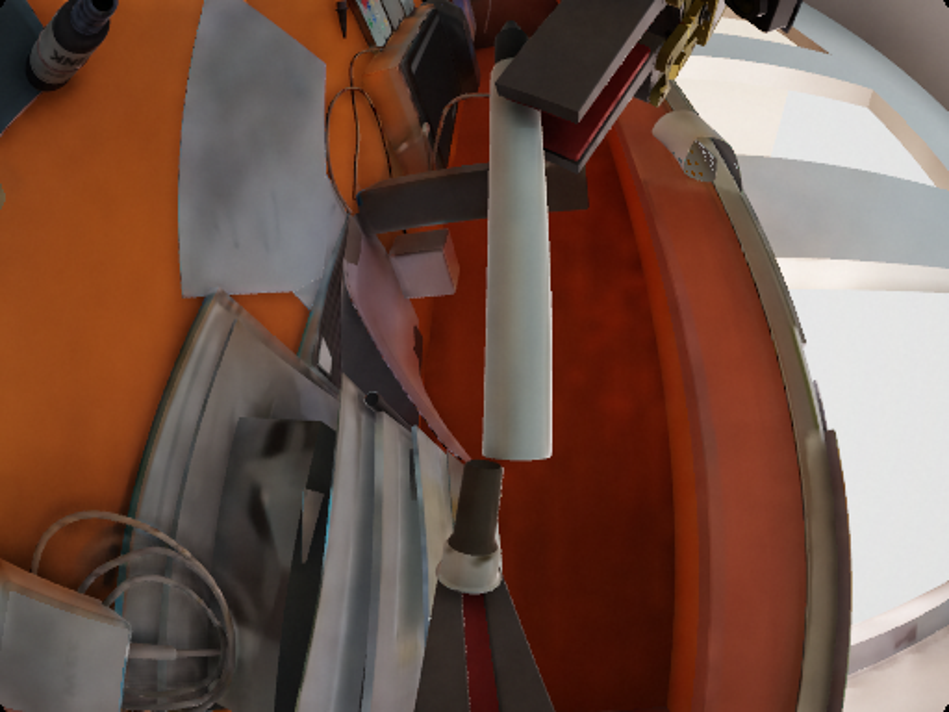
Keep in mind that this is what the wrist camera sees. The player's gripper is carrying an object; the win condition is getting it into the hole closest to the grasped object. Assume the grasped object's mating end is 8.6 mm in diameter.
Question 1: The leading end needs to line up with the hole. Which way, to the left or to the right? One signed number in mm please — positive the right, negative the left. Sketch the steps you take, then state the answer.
Leading end at (484, 464), hole at (516, 455)
Gap along the axis ≈ 1.3 mm
Pushed straight in, it lands at (484, 458)
Its miss has a component of 32.5 px to the left
Scale that way ≈ 4.71 px/mm
Offset = 32.5 / 4.71 = 6.9 mm
=> 6.9

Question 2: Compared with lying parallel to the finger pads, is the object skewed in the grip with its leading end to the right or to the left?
right

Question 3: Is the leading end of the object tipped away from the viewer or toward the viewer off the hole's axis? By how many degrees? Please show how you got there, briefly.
Leading end at (484, 464)
20 mm back along its center line: (472, 548)
If it were straight, that would be at (482, 554)
The difference has a component of 4.1 px away from the viewer
At about 1.56 px/mm, that's 4.1 / 1.56 = 2.6 mm
Its rear end leans asin(2.6 / 20) = 7° that way, so its leading end points toward the viewer
=> 7 deg toward

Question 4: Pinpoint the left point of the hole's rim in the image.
(486, 455)

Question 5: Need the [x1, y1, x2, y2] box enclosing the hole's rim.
[487, 452, 546, 459]

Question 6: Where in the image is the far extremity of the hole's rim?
(515, 452)

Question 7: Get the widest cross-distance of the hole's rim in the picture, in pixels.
59

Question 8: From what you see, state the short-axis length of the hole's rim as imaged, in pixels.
7

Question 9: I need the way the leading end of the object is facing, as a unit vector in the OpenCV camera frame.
[0.13, -0.99, -0.01]

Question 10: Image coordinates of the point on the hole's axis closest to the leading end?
(516, 461)

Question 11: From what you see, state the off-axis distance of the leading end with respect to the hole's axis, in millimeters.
8.4
